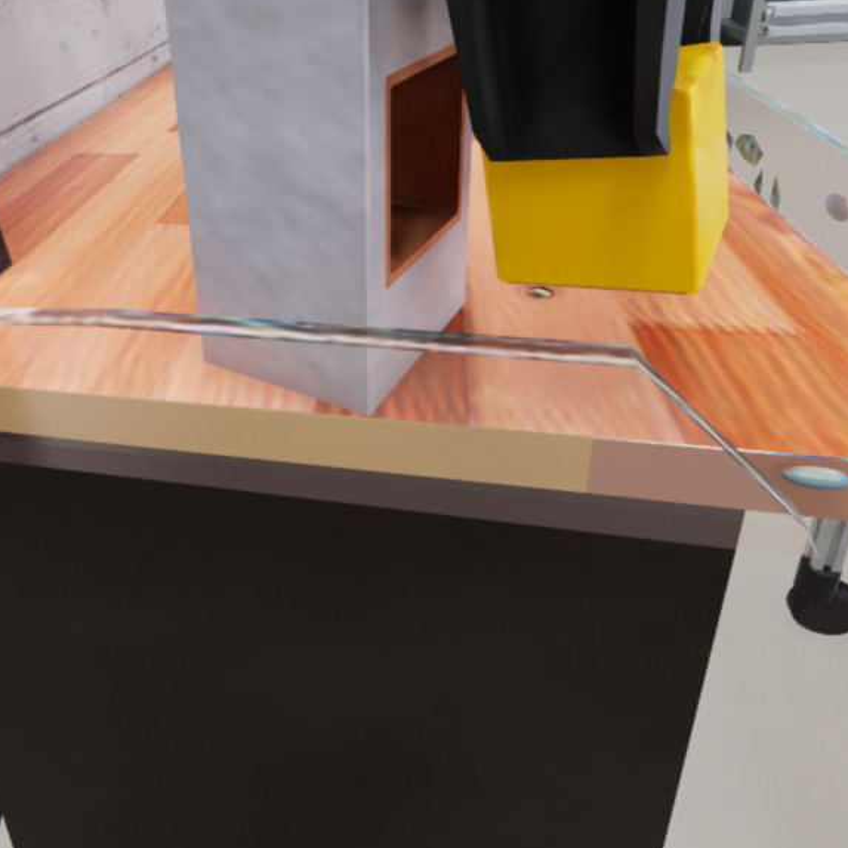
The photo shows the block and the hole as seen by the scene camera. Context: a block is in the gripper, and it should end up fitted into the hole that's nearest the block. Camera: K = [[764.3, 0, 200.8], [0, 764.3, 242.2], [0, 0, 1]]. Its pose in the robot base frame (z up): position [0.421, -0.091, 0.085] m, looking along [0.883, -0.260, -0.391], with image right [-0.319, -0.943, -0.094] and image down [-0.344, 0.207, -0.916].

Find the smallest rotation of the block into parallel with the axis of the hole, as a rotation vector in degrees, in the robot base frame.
[5, -8, 1]
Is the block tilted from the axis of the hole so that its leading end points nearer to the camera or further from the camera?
Further
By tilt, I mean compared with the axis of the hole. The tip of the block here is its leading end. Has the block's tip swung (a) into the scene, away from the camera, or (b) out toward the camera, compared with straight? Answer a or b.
a
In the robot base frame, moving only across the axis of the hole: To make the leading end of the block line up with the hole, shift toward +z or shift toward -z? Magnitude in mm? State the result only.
0 mm
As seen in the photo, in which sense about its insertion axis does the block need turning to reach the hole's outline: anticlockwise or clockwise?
clockwise
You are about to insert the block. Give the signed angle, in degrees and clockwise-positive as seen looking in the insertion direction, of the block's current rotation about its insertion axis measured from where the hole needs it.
-2°
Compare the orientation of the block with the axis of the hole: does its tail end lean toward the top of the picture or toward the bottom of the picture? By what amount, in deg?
Up, 9°
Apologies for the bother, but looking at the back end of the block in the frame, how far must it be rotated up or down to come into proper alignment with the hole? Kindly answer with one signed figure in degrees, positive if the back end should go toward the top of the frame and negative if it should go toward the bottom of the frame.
-9°
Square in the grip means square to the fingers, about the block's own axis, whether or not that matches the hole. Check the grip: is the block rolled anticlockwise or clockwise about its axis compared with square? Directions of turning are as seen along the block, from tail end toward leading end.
Anticlockwise
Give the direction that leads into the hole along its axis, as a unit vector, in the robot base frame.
[0.83, 0.56, 0.00]
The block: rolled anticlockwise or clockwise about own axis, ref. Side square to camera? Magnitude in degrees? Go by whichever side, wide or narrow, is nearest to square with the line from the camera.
Anticlockwise, 18°
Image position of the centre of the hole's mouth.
(428, 158)
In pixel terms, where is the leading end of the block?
(515, 168)
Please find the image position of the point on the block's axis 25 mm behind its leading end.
(688, 161)
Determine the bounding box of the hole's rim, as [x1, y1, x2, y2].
[390, 48, 464, 276]
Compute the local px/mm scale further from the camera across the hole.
2.0
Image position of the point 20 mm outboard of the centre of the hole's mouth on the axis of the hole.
(545, 170)
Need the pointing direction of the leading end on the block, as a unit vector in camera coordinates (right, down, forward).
[-0.76, -0.02, 0.65]
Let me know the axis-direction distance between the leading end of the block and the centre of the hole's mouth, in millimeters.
15 mm
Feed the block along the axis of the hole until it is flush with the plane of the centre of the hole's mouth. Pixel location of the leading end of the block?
(427, 159)
